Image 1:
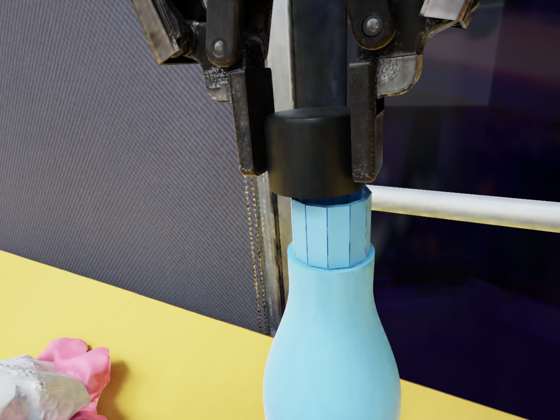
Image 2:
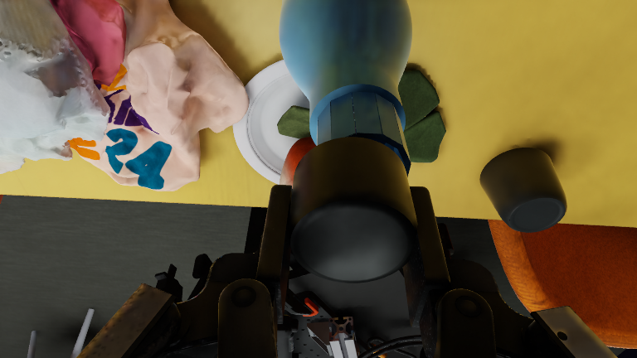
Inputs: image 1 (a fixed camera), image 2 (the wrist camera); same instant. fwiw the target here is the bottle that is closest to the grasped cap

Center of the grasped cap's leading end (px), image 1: (317, 184)
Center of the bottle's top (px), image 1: (330, 191)
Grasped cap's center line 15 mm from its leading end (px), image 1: (315, 145)
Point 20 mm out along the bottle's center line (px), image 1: (329, 141)
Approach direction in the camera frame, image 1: [0.07, 0.92, 0.39]
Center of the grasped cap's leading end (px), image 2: (349, 183)
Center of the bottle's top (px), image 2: (362, 171)
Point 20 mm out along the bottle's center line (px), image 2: (368, 214)
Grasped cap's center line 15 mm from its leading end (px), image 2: (350, 214)
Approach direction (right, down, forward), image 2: [0.01, -0.67, 0.74]
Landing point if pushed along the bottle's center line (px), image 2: (349, 175)
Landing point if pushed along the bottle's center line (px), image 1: (317, 192)

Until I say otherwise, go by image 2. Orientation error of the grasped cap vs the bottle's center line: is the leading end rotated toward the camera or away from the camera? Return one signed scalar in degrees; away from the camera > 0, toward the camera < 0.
3.2

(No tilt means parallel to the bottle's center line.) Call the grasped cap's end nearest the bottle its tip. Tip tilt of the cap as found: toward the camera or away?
As found, the tip is tilted 3.2° away from the camera.

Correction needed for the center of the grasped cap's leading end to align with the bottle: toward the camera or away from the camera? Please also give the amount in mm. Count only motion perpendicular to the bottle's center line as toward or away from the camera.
2 mm toward

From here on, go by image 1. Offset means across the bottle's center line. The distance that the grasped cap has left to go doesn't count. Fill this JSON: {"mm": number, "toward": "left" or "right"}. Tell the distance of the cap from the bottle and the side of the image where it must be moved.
{"mm": 5, "toward": "right"}

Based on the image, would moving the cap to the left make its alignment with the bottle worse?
Yes
